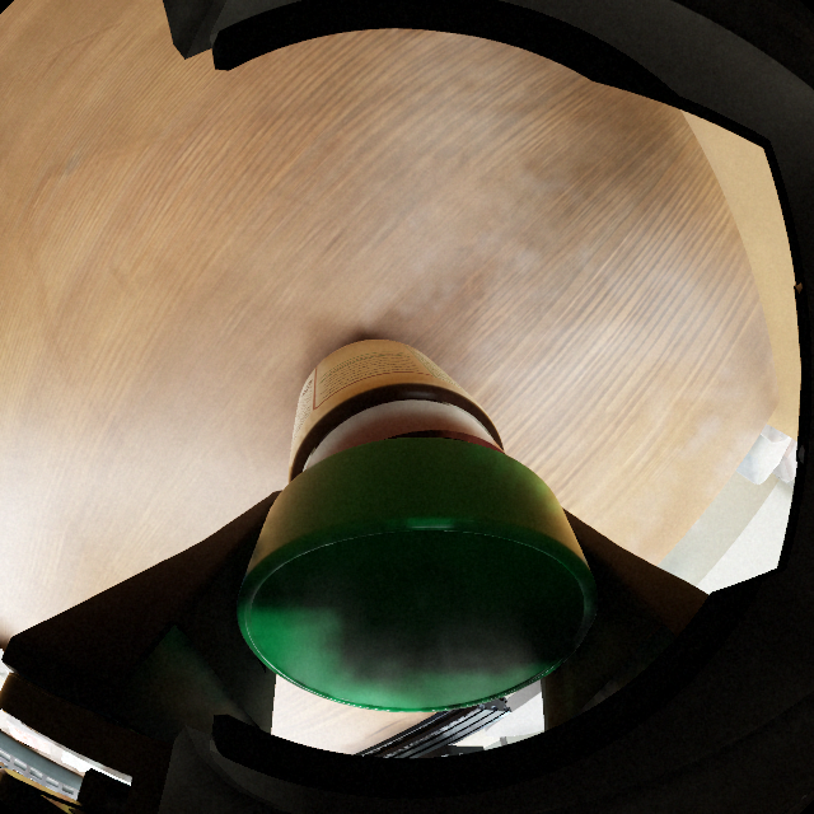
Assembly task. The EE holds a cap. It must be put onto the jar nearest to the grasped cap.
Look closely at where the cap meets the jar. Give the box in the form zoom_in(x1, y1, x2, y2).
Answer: zoom_in(150, 320, 620, 790)
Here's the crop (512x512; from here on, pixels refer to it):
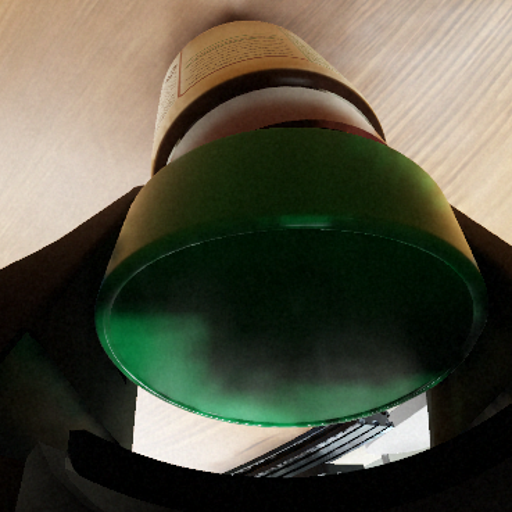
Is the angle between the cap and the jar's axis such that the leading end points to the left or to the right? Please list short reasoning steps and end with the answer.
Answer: Leading end at (290, 274)
20 mm back along its center line: (293, 359)
If it were straight, that would be at (317, 354)
The difference has a component of 24.7 px to the left
At about 6.03 px/mm, that's 24.7 / 6.03 = 4.1 mm
Its rear end leans asin(4.1 / 20) = 12° that way, so its leading end points to the right
Final answer: right
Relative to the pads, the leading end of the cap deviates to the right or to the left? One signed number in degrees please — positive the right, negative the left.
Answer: 0
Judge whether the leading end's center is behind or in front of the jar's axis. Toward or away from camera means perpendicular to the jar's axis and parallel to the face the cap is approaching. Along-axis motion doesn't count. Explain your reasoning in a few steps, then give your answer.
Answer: Leading end at (290, 274), jar at (294, 235)
Gap along the axis ≈ 14.2 mm
Pushed straight on, it lands at (275, 229)
Its miss has a component of 11.2 px toward the viewer
Scale that way ≈ 3.2 px/mm
Offset = 11.2 / 3.2 = 3.5 mm
Final answer: in front
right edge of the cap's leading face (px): (455, 234)
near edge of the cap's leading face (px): (239, 132)
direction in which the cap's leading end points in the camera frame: [-0.01, -0.41, 0.91]
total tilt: 12°
